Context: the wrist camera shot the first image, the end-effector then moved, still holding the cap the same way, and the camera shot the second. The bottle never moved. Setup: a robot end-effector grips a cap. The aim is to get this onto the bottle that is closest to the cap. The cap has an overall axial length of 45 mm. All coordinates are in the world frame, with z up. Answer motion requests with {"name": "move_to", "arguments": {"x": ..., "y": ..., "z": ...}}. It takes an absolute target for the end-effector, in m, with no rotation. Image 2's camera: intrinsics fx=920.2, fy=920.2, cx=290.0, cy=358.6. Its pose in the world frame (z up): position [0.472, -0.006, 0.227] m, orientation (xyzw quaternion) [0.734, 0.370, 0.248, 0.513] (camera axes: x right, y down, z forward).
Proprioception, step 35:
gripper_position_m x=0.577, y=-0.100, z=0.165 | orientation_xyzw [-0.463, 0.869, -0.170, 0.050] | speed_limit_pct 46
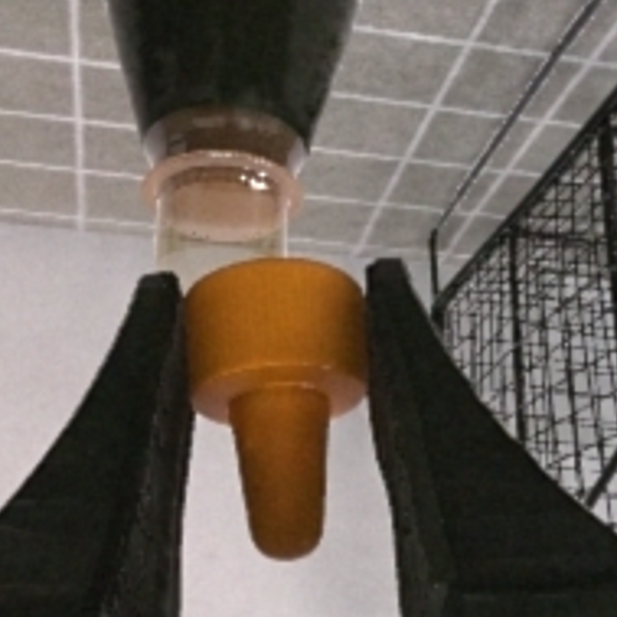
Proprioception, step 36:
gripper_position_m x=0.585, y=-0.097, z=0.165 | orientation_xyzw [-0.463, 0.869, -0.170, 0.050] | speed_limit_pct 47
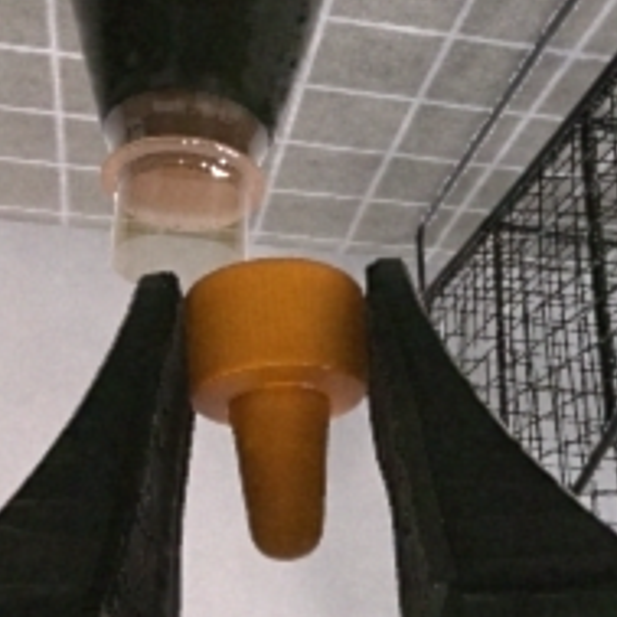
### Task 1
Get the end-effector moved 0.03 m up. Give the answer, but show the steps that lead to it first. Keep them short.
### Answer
Now at x=0.585, y=-0.097, z=0.165
Move by x=0.000, y=0.000, z=0.030
x: 0.585 + 0.000 = 0.585
y: -0.097 + 0.000 = -0.097
z: 0.165 + 0.030 = 0.195
=> {"name": "move_to", "arguments": {"x": 0.585, "y": -0.097, "z": 0.195}}

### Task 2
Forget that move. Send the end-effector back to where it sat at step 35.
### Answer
{"name": "move_to", "arguments": {"x": 0.577, "y": -0.100, "z": 0.165}}
